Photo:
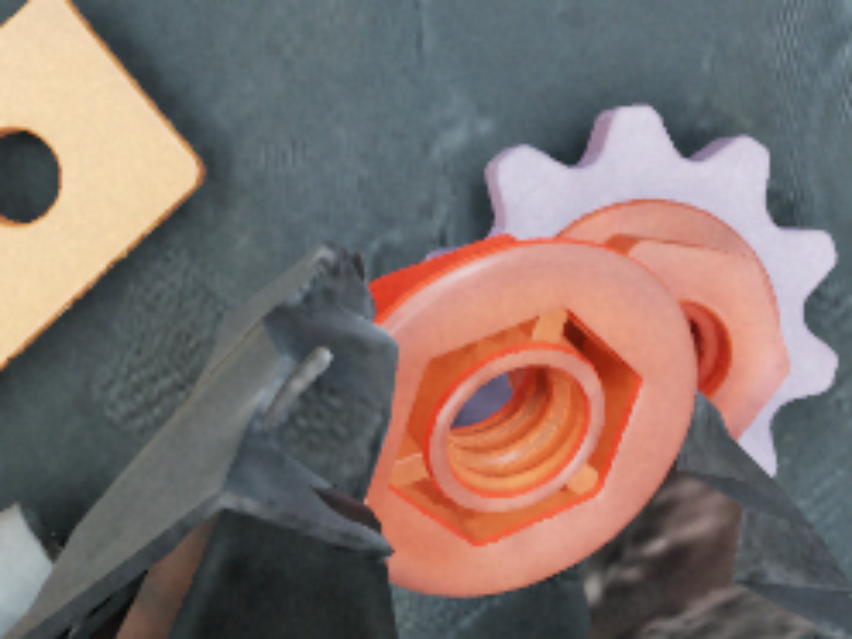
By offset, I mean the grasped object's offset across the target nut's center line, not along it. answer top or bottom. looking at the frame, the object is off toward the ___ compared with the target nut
top
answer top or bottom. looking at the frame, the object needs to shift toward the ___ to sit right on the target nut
bottom
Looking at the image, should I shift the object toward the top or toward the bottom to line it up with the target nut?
Shift it toward the bottom of the image.
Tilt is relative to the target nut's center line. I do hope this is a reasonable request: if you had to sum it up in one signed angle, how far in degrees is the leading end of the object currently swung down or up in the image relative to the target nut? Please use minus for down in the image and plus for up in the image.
+19°
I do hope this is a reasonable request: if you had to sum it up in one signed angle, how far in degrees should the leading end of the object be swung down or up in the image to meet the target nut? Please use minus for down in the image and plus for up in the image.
-19°
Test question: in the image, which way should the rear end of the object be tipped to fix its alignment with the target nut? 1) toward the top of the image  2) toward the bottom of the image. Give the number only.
1
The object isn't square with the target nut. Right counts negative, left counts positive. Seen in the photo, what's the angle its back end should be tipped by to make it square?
15°
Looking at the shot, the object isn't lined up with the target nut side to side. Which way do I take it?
Right
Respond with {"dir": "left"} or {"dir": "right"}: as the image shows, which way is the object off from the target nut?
{"dir": "left"}
